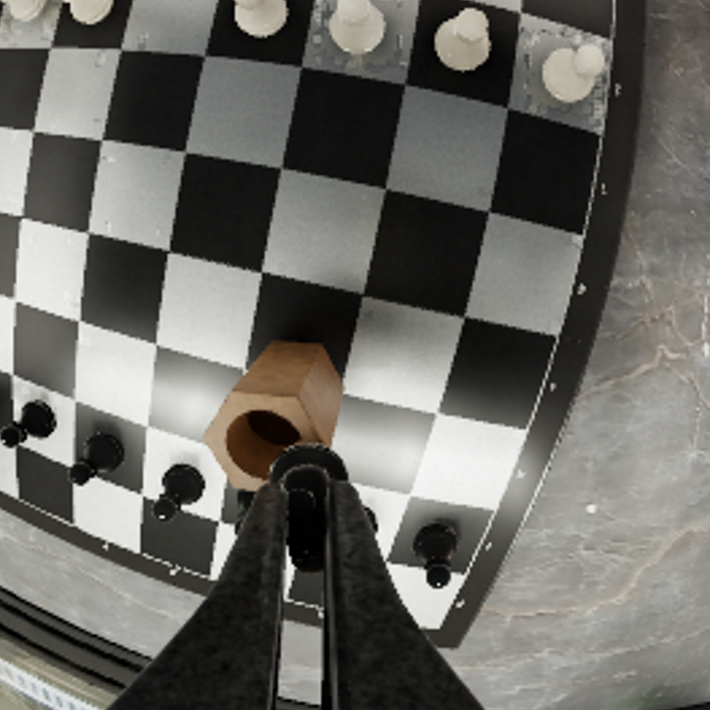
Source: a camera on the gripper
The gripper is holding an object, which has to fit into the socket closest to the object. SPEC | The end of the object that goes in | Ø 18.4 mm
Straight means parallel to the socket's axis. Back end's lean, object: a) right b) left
a
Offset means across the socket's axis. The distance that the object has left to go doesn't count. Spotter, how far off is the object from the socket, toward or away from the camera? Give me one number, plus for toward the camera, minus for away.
-1.6 mm
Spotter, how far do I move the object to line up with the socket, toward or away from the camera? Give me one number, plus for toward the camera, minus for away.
+1.6 mm
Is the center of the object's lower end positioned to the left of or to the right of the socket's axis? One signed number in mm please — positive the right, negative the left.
12.4
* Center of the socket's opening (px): (263,446)
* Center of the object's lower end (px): (309,473)
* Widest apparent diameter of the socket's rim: 80 px
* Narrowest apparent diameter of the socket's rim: 67 px
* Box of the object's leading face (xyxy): [271, 440, 346, 503]
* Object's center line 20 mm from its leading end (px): (307,523)
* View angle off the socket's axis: 31 degrees
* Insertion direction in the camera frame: [0.17, -0.13, 0.98]
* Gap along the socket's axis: 1.5 mm
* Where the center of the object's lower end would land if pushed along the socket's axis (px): (310,470)
